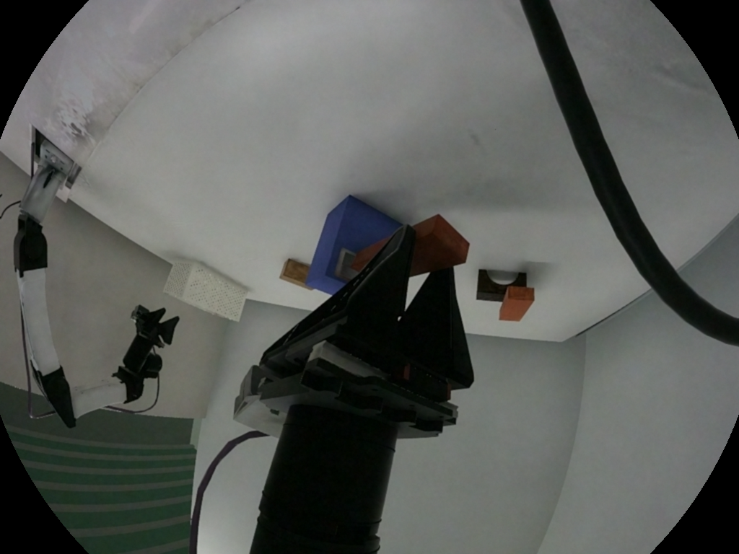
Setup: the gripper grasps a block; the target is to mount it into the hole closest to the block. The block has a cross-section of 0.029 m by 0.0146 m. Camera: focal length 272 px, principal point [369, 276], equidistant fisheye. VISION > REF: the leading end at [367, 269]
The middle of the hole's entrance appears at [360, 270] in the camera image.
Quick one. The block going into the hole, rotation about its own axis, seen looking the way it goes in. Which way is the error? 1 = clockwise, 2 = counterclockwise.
1

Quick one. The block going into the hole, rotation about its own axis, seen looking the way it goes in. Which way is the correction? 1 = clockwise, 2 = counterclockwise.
2

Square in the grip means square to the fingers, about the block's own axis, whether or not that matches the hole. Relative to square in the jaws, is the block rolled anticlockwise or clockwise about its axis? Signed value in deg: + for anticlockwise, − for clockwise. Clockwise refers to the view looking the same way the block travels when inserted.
2

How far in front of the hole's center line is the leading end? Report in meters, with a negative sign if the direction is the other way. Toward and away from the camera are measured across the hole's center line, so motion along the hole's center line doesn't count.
-0.0038

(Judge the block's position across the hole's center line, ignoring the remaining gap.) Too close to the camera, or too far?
Too far.

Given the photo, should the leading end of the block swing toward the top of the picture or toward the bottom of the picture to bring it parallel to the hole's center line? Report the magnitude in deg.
Down, 1 degree

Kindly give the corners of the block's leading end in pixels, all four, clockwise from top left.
[356, 251], [384, 270], [378, 286], [349, 267]

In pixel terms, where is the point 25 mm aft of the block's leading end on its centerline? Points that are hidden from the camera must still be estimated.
[386, 262]

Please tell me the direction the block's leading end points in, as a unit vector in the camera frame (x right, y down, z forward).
[-0.54, 0.17, 0.83]

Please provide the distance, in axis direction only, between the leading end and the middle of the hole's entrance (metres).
0.0049 m

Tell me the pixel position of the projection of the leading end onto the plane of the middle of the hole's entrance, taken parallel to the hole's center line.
[364, 270]
